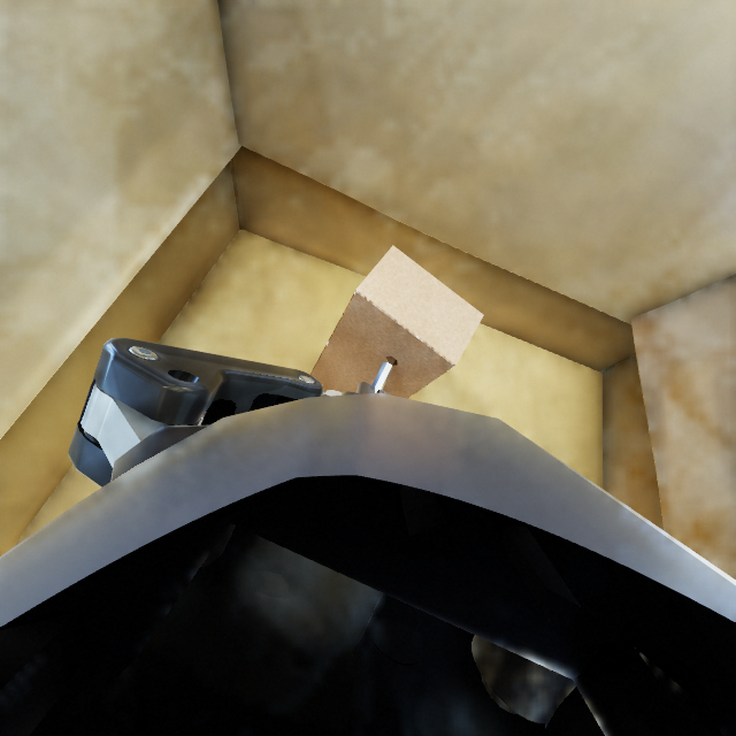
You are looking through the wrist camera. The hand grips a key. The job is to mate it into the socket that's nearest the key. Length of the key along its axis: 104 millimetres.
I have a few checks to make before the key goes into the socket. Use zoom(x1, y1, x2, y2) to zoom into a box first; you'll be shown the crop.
zoom(340, 290, 460, 410)
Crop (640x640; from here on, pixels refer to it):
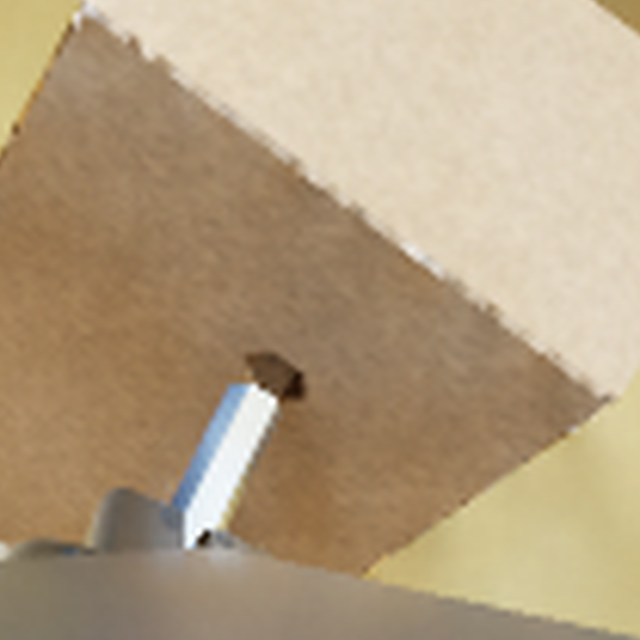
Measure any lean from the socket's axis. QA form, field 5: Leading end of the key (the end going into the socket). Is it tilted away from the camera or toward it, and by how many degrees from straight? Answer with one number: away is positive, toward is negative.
-8°
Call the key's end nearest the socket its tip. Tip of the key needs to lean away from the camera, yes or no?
Yes
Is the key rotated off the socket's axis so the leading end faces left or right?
left
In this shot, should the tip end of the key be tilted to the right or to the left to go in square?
It should be tilted to the right.
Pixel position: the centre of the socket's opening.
[274, 375]
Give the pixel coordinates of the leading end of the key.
[256, 397]
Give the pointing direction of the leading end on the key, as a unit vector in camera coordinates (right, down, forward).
[0.43, -0.84, 0.35]
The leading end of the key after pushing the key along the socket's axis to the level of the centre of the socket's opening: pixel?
[277, 366]
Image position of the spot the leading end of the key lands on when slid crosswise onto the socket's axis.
[253, 406]
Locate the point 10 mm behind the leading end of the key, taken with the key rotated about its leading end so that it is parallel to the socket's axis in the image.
[201, 479]
